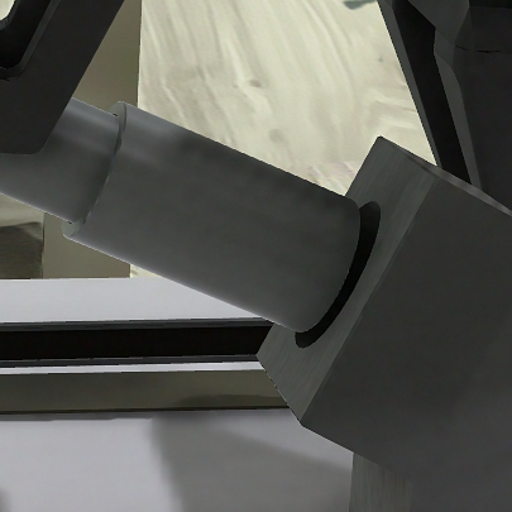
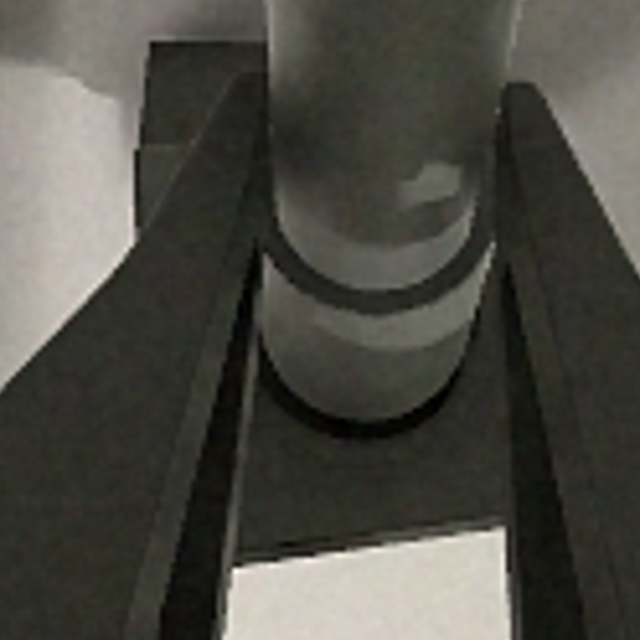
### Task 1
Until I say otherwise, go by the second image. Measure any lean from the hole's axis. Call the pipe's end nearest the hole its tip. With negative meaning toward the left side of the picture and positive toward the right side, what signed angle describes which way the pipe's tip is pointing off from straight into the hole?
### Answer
+5°
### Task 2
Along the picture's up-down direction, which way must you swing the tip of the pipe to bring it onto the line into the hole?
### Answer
Upward
